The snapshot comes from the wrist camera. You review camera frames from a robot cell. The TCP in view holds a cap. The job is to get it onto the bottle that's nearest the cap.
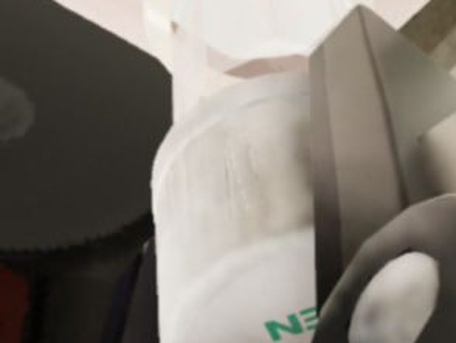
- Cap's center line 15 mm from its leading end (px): (312, 285)
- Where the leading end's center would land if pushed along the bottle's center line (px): (283, 133)
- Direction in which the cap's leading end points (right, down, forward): [-0.16, -0.60, 0.78]
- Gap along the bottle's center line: 8.7 mm
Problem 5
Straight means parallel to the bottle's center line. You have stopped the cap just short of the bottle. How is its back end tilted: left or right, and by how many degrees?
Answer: Right, 2°
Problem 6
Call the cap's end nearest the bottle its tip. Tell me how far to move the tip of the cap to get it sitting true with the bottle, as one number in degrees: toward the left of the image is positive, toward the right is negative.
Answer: -2°
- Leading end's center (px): (291, 187)
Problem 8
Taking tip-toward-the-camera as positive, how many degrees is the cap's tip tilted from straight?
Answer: -9 degrees
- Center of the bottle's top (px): (281, 123)
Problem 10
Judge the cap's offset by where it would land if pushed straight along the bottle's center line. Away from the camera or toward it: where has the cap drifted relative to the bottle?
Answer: Away from it
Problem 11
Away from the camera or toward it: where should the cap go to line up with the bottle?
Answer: Toward it
